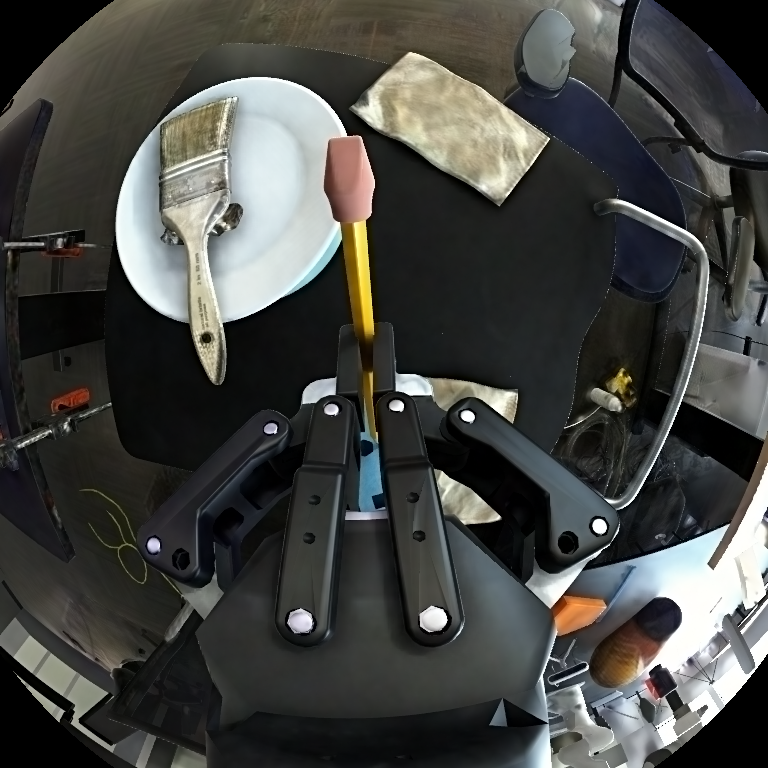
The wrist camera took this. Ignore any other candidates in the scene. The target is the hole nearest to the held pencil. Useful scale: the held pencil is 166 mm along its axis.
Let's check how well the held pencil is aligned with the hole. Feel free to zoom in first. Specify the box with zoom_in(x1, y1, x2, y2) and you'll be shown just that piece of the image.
zoom_in(340, 380, 440, 480)
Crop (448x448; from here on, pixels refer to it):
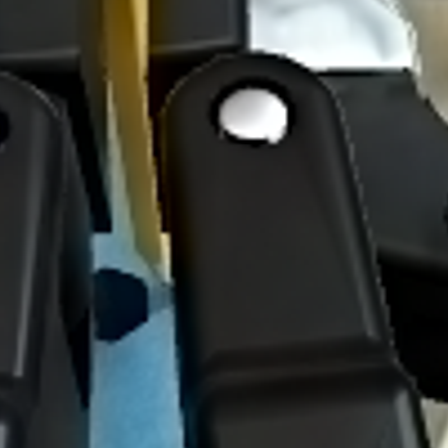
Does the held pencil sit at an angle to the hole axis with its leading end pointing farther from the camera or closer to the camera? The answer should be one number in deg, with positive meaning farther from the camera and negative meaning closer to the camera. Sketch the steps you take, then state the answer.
Leading end at [167, 283]
50 mm back along its center line: [143, 86]
If it were straight, that would be at [135, 49]
The difference has a component of 36.5 px closer to the camera
At about 7.03 px/mm, that's 36.5 / 7.03 = 5.2 mm
Its back end leans asin(5.2 / 50) = 6° that way, so its leading end points farther from the camera
Final answer: 6
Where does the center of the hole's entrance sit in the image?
[107, 304]
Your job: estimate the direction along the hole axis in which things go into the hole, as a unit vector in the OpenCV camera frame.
[0.05, 0.66, 0.75]
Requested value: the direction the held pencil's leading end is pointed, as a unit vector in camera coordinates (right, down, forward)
[0.03, 0.58, 0.81]
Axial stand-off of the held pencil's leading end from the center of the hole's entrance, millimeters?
0.4 mm
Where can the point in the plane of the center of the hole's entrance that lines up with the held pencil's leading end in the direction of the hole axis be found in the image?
[167, 285]
